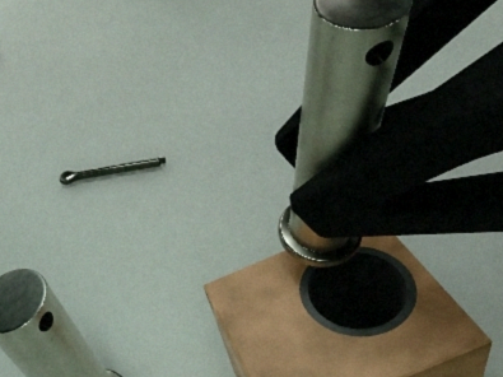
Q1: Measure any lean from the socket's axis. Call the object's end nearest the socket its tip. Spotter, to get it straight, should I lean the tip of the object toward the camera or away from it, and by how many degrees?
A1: Toward the camera, 7°
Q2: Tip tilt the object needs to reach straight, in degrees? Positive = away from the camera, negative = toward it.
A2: -7°
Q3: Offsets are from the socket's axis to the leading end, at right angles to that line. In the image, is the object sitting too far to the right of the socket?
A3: No
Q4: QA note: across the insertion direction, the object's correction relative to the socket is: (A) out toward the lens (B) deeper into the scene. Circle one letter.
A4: A
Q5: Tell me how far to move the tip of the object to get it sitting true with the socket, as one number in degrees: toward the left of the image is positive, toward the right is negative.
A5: -9°
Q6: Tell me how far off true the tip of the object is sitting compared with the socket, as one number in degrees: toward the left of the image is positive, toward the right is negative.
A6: 9°
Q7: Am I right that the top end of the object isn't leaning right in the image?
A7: No
